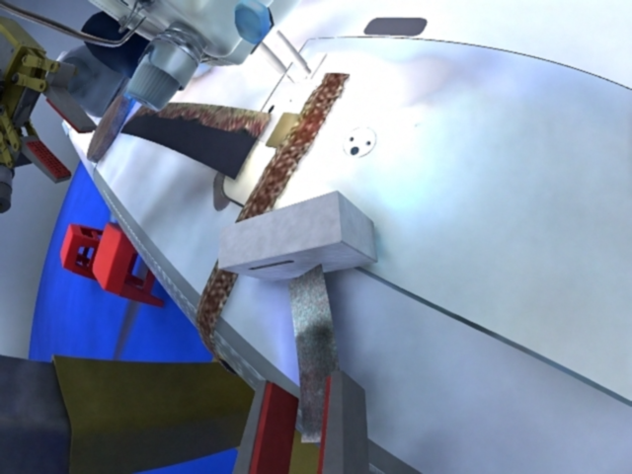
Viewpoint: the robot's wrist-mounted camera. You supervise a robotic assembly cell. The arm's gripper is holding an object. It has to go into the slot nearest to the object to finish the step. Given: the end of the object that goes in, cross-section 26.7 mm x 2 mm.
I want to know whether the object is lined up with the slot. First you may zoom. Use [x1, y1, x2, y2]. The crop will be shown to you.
[210, 220, 450, 460]
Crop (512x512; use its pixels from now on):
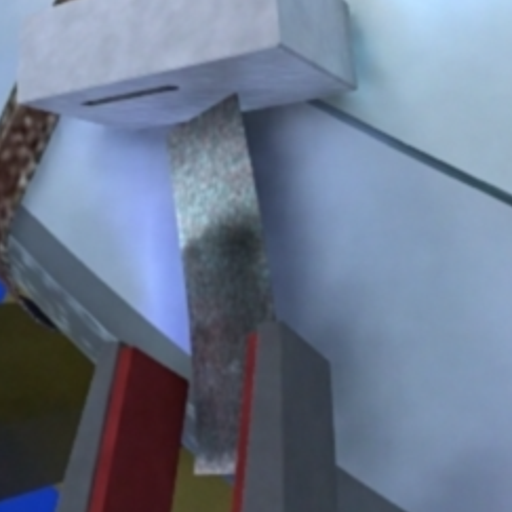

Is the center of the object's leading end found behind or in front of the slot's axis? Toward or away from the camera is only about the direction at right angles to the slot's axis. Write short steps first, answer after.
Leading end at (199, 114), slot at (127, 96)
Gap along the axis ≈ 4.0 mm
Pushed straight in, it lands at (198, 98)
Its miss has a component of 3.4 px away from the viewer
Scale that way ≈ 1.01 px/mm
Offset = 3.4 / 1.01 = 3.4 mm
Answer: behind

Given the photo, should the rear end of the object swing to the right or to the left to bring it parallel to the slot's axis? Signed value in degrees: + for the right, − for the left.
-2

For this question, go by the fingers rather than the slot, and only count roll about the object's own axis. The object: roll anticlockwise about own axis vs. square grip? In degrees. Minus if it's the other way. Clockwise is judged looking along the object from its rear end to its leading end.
16

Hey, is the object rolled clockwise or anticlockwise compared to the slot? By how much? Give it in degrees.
anticlockwise, 14 deg

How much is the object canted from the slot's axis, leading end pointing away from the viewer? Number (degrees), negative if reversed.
14

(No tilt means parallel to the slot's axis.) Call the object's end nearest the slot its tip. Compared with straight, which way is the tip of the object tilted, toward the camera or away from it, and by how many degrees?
Away from the camera, 14°
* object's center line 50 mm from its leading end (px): (220, 318)
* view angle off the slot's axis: 76 deg
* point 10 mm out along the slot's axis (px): (127, 137)
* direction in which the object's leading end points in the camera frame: [-0.11, -0.83, 0.54]
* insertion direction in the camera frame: [-0.05, -0.94, 0.34]
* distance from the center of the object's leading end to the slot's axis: 17.7 mm
